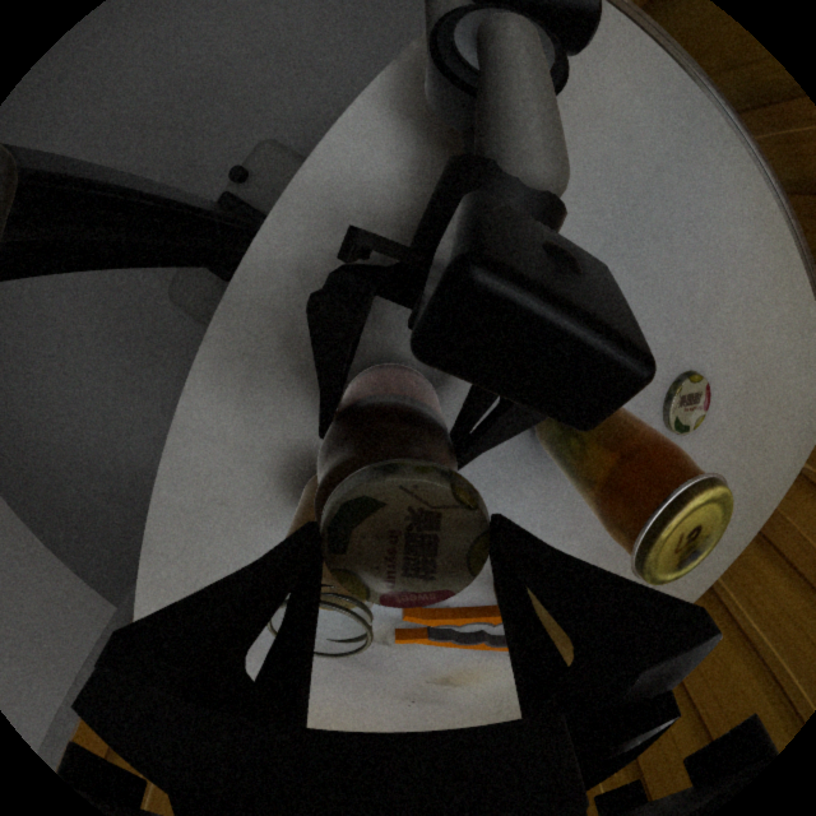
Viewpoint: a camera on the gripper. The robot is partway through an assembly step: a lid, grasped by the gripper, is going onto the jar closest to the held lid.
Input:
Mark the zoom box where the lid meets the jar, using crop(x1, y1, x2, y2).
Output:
crop(300, 390, 580, 670)
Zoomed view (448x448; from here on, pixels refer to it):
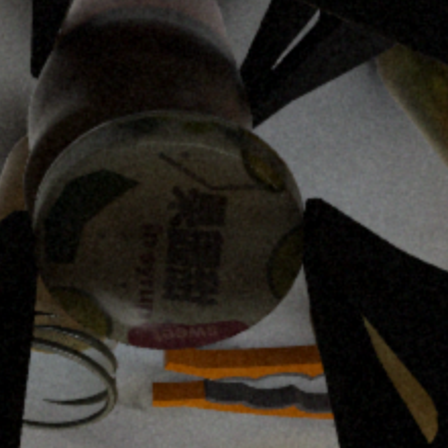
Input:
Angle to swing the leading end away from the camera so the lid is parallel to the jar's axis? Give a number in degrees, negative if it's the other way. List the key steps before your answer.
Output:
If it were straight, the lid would be seen about 41° from end-on
It's seen about 35° from end-on
Its back end leans 41 - 35 = 6° towards the camera, so its leading end points away from the camera
Final answer: -6
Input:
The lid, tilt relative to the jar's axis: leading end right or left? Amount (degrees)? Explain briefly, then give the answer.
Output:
Leading end at [168, 232]
10 mm back along its center line: [169, 259]
If it were straight, that would be at [170, 264]
The difference has a component of 0.5 px left
At about 4.97 px/mm, that's 0.5 / 4.97 = 0.1 mm
Its back end leans asin(0.1 / 10) = 1° that way, so its leading end points right
Final answer: Right, 1 degree
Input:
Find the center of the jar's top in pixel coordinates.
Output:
[135, 213]
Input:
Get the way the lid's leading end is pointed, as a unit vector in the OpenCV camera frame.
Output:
[-0.02, -0.24, 0.97]
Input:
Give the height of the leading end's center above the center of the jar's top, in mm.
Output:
6.2 mm
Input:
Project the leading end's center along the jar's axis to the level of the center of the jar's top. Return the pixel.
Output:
[168, 214]
